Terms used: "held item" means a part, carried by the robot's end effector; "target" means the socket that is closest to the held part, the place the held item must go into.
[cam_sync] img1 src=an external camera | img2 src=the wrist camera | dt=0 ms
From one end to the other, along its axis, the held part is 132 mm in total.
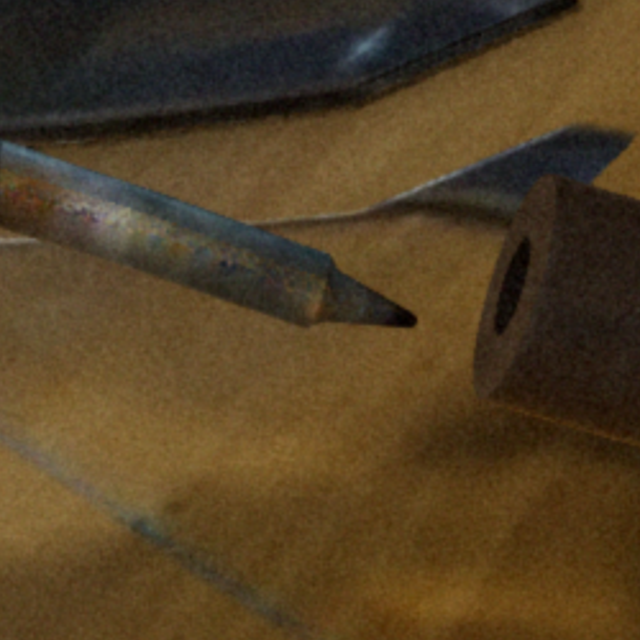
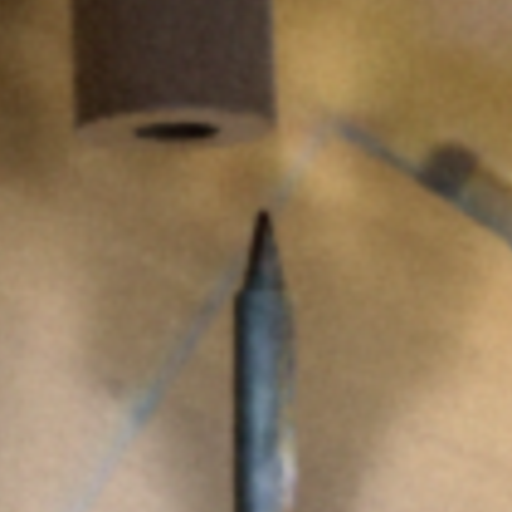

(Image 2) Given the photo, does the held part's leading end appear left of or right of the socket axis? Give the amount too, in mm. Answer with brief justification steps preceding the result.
Leading end at (262, 209), socket at (175, 131)
Gap along the axis ≈ 8.6 mm
Pushed straight in, it lands at (259, 128)
Its miss has a component of 83.6 px right
Scale that way ≈ 9.45 px/mm
Offset = 83.6 / 9.45 = 8.8 mm
So: 8.8 mm right
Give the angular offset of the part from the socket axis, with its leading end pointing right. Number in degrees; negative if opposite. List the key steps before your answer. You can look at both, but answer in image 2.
Leading end at (262, 209)
20 mm back along its center line: (270, 400)
If it were straight, that would be at (269, 400)
The difference has a component of 0.6 px right
At about 9.48 px/mm, that's 0.6 / 9.48 = 0.1 mm
Its tail end leans asin(0.1 / 20) = 0° that way
So: 0
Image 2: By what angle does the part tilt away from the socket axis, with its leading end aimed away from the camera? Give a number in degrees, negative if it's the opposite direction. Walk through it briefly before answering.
If it were straight, the part would be seen about 80° from end-on
It's seen about 80° from end-on
Its tail end leans 80 - 80 = 0°
So: 0
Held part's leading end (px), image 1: (417, 322)
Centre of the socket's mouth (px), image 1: (512, 286)
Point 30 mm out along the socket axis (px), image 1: (196, 192)
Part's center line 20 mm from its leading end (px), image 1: (195, 257)
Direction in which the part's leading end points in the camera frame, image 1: [0.95, 0.28, 0.11]
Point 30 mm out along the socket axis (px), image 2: (186, 417)
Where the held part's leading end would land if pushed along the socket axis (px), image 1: (510, 350)
